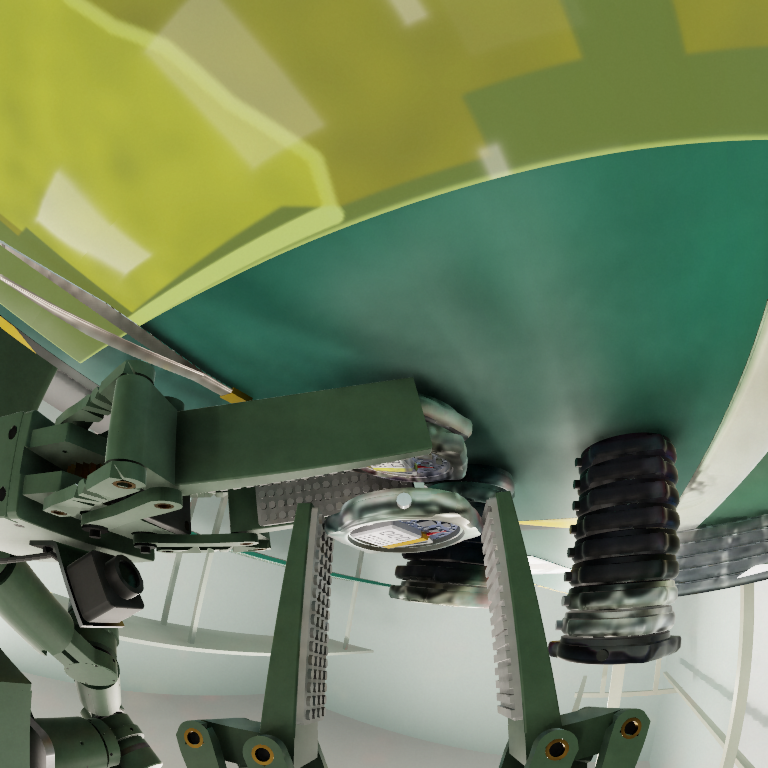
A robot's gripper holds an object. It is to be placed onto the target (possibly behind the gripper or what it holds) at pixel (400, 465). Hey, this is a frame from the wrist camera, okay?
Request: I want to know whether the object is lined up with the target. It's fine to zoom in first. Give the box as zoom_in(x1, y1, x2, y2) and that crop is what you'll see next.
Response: zoom_in(260, 370, 560, 670)
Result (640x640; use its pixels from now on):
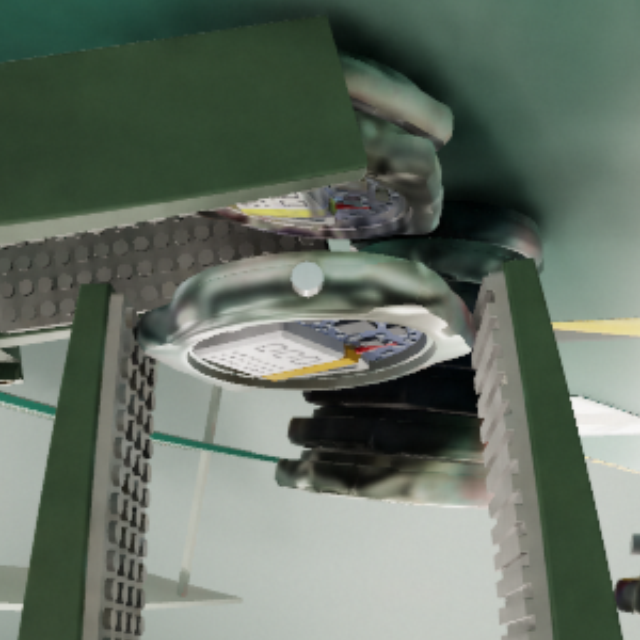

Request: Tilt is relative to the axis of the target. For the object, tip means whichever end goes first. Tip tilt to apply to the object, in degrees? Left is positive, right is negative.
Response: -9°

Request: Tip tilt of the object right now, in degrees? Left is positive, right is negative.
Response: +9°

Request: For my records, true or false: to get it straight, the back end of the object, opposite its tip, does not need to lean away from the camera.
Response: False

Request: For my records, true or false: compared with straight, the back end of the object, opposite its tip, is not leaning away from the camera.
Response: True

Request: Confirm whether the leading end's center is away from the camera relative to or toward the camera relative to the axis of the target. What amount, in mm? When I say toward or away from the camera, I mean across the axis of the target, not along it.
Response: toward, 5 mm

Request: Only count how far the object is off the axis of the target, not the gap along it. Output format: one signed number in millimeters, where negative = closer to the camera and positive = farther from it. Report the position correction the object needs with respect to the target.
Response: 5

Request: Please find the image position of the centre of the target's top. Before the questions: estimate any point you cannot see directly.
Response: [300, 204]

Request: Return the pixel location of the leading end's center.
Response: [309, 301]

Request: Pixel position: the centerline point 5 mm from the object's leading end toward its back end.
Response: [310, 331]

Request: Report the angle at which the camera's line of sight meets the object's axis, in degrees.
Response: 70°

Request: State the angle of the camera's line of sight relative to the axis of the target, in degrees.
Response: 71°

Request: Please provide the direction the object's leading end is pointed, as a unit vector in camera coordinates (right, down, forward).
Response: [-0.01, -0.78, 0.63]

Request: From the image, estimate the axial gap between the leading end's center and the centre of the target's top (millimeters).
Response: 17 mm

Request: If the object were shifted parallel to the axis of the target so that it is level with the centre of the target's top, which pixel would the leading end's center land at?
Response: [323, 198]

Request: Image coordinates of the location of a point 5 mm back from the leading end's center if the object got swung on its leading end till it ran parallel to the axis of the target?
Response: [305, 332]

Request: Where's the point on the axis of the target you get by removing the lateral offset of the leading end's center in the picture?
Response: [285, 304]
